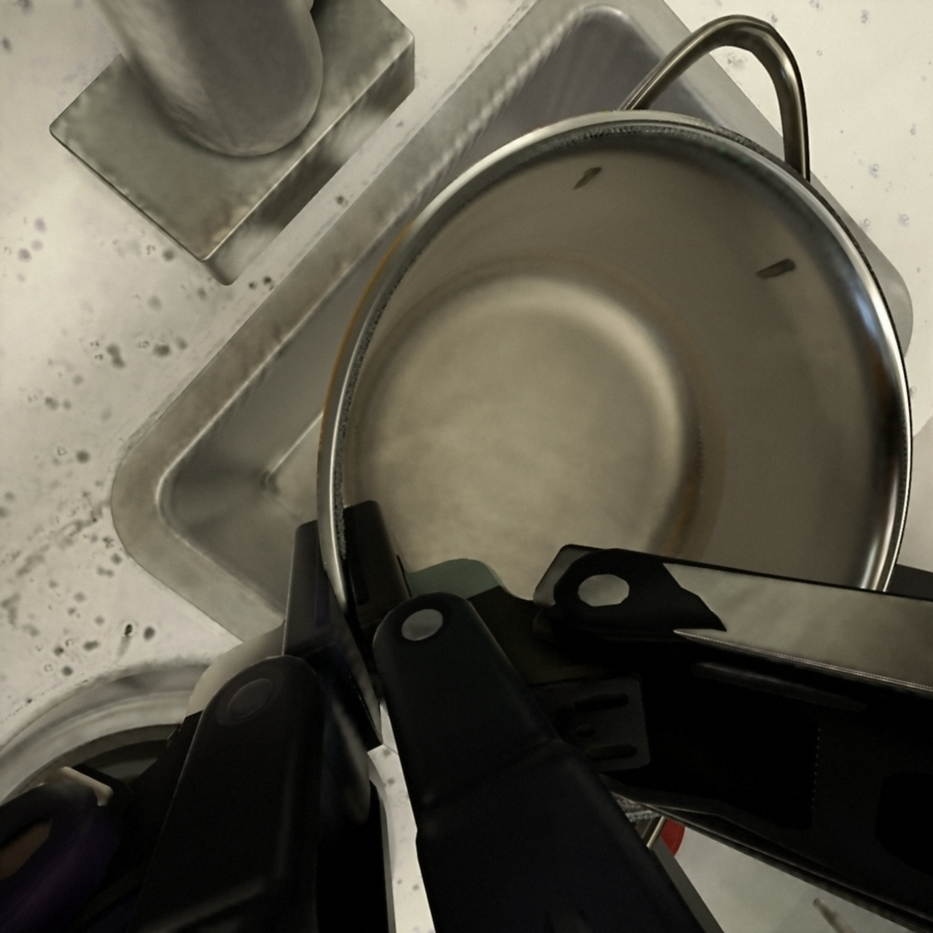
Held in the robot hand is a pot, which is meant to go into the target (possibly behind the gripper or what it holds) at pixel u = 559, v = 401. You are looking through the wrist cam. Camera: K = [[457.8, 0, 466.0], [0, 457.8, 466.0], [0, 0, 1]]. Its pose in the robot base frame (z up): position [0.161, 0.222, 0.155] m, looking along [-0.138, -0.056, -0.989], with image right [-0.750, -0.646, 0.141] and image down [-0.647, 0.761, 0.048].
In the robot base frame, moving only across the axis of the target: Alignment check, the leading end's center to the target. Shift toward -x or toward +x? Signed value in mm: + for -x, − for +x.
-4

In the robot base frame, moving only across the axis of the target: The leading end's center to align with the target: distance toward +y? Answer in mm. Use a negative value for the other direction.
-24

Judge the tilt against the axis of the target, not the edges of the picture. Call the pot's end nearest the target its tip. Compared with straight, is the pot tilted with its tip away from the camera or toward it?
It's tilted with its tip toward the camera.

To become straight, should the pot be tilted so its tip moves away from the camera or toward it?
It should be tilted so its tip moves away from the camera.

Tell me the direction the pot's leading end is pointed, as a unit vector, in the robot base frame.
[0.14, 0.09, -0.99]

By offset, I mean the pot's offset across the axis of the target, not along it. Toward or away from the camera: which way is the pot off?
Toward the camera

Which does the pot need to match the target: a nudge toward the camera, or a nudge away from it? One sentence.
It needs a nudge away from the camera.

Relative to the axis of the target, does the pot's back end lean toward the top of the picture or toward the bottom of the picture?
down

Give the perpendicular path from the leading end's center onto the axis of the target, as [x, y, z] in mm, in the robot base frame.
[4.0, -24.0, 0.0]
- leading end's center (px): [535, 463]
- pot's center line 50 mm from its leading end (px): [641, 478]
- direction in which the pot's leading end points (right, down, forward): [-0.30, -0.07, 0.95]
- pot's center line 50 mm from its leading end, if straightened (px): [606, 473]
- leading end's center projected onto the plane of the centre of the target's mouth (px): [523, 461]
